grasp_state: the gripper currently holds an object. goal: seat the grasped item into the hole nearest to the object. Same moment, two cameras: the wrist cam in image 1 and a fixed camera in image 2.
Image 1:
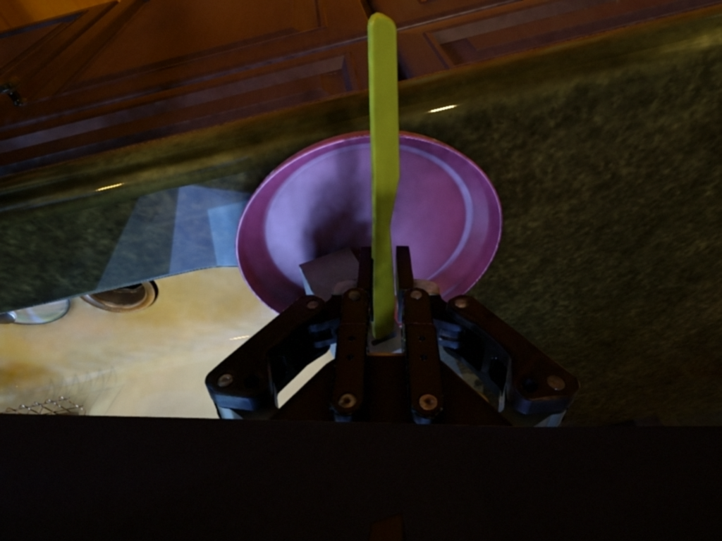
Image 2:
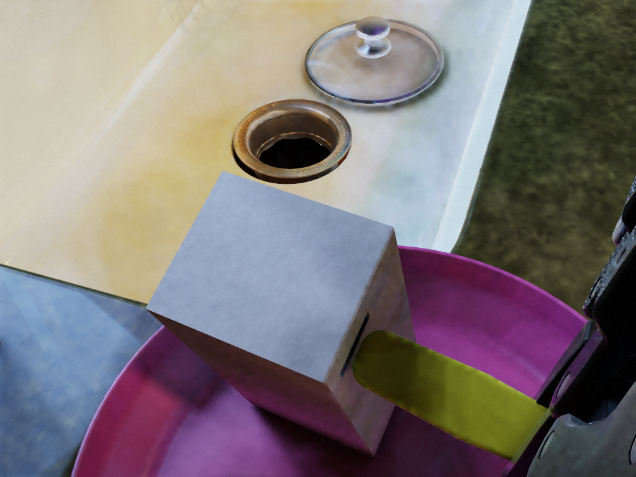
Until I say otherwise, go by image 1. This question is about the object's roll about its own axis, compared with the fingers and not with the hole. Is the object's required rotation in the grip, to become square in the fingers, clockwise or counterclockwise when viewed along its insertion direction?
Clockwise

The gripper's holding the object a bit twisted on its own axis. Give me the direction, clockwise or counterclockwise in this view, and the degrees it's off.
Counterclockwise, 34°

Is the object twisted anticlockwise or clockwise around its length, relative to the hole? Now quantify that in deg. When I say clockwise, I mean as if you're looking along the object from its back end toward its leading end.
anticlockwise, 8°

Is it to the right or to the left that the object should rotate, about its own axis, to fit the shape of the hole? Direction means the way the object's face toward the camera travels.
left

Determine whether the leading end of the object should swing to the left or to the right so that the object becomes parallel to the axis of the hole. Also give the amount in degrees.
right, 1°

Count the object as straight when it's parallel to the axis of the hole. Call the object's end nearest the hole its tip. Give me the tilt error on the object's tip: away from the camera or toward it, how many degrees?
Toward the camera, 7°

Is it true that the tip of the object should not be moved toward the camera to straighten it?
Yes

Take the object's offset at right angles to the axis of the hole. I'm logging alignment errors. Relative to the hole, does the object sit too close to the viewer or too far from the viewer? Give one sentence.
It sits too far from the viewer.

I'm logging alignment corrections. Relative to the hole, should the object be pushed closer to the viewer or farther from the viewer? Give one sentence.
It should be pushed closer to the viewer.
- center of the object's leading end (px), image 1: (383, 335)
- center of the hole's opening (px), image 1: (384, 338)
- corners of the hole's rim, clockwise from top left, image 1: (370, 341), (394, 331), (397, 336), (373, 346)
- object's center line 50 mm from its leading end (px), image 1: (382, 273)
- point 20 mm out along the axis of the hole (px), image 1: (383, 319)
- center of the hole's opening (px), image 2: (355, 344)
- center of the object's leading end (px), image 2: (358, 350)
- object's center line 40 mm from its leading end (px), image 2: (518, 430)
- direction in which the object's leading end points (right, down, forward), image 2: [-0.88, -0.40, 0.26]
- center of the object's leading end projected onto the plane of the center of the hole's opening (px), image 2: (355, 348)
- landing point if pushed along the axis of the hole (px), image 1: (383, 336)

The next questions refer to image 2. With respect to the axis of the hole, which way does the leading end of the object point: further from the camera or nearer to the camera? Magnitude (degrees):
nearer, 5°
